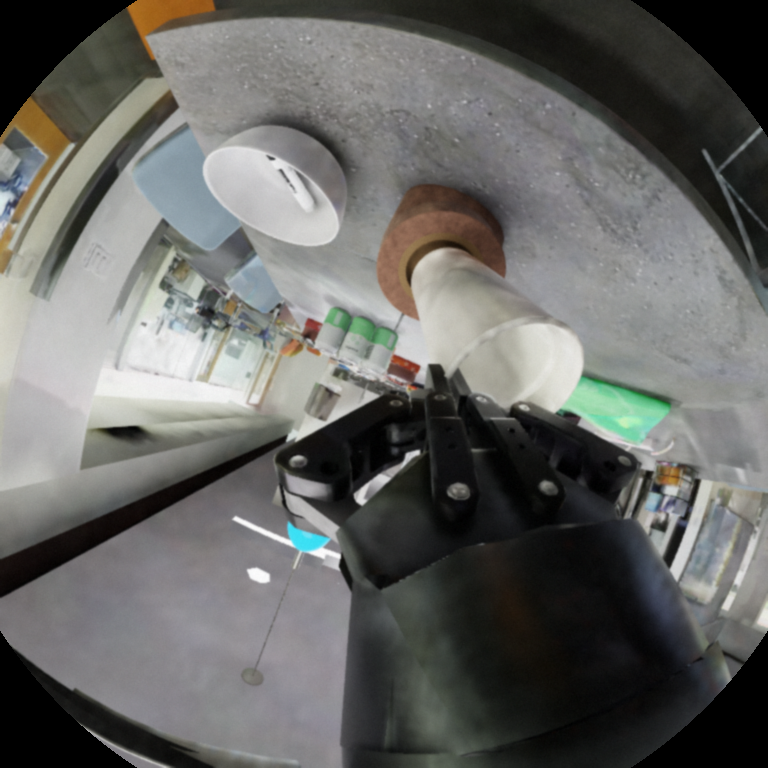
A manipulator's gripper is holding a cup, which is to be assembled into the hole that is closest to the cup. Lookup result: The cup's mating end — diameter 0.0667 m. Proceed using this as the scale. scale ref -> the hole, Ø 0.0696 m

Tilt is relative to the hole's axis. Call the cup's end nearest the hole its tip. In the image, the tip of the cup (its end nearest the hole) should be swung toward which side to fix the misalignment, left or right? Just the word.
right

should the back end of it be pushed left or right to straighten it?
left

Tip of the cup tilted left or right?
Left

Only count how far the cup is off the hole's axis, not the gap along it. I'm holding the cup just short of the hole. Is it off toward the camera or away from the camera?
It's off toward the camera.

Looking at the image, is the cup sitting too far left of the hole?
No

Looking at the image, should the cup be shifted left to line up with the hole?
Yes

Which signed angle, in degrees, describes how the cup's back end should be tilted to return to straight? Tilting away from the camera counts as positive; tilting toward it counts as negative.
+4°

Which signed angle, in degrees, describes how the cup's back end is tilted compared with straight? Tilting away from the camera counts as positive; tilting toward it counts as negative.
-4°
